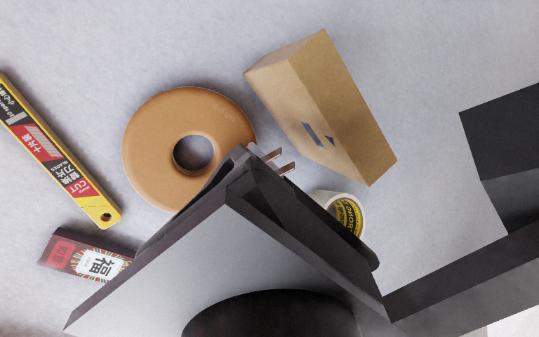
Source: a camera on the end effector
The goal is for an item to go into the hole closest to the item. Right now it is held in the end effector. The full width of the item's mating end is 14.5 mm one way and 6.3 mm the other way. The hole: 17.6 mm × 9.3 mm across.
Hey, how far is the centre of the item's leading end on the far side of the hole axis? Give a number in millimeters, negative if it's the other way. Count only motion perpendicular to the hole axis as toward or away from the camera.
-0.4

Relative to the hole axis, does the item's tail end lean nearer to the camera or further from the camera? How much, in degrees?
32 degrees further

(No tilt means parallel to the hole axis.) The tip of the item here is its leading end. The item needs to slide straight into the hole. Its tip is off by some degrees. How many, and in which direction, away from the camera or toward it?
32 degrees, toward the camera.

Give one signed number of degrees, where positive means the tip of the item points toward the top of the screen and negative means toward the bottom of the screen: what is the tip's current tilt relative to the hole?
-13

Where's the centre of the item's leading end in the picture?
[288, 158]

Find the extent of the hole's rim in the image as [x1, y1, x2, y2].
[301, 122, 324, 147]

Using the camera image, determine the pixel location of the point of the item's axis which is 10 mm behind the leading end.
[274, 165]

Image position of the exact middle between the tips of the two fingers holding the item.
[256, 166]

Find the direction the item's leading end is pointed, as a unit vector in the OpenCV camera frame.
[0.79, -0.41, -0.46]

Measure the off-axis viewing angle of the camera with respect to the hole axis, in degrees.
74

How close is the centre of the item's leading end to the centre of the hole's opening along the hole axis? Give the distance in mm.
19.7 mm

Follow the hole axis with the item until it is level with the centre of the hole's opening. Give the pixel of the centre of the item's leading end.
[313, 135]
